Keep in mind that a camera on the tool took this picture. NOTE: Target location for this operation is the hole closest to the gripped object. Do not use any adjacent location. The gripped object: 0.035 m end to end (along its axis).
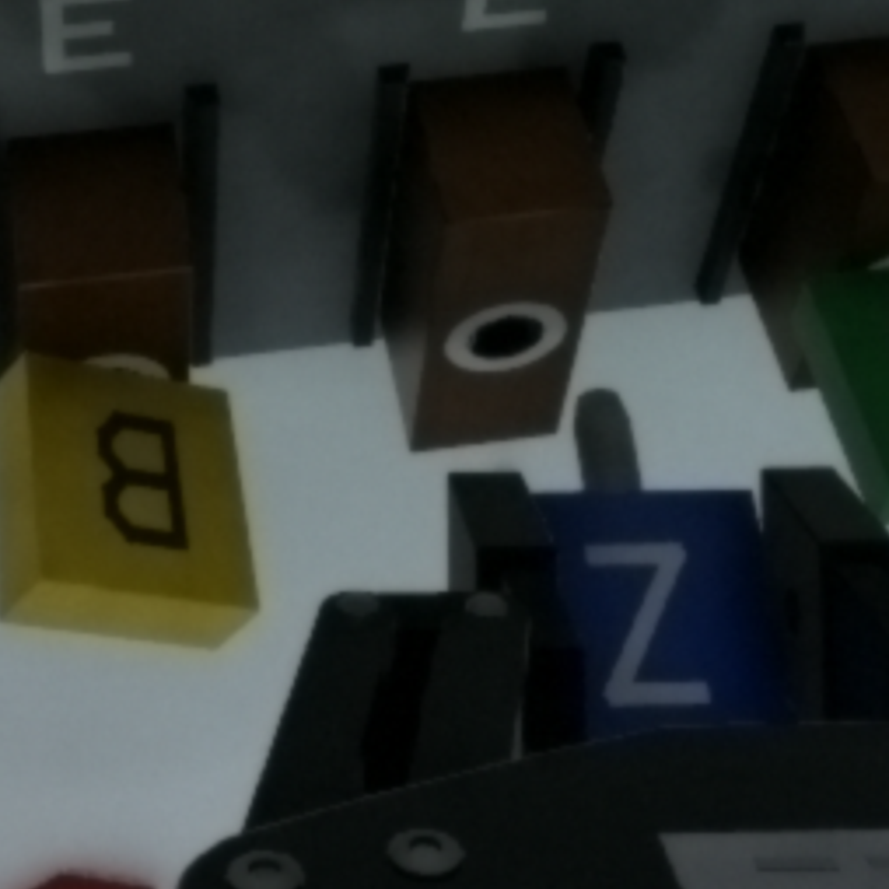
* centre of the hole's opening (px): [505, 337]
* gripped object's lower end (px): [597, 395]
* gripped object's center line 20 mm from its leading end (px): [631, 603]
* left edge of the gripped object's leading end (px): [572, 398]
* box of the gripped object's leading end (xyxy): [572, 385, 622, 406]
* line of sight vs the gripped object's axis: 68.5°

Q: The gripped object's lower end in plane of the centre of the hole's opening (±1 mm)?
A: no
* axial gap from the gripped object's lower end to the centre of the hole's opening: 13 mm
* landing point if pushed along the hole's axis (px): [563, 286]

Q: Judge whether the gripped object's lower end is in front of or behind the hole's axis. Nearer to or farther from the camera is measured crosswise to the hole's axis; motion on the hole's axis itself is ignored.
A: in front

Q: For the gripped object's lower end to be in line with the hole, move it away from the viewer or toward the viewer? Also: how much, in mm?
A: 7 mm away

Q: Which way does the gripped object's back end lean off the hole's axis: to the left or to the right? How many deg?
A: 7.8° left

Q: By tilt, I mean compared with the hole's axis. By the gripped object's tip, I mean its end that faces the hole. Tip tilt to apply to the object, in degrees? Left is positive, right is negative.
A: +7.8°

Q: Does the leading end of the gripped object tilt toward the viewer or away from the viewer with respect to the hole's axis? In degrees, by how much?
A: 4.3° toward

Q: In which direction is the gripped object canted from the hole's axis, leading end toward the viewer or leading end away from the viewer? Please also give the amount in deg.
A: 4.3° toward

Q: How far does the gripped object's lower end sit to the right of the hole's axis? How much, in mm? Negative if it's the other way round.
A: 8

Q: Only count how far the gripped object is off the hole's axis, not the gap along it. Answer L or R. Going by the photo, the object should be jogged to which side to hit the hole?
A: L
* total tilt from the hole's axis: 8.9°
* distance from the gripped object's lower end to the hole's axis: 11 mm
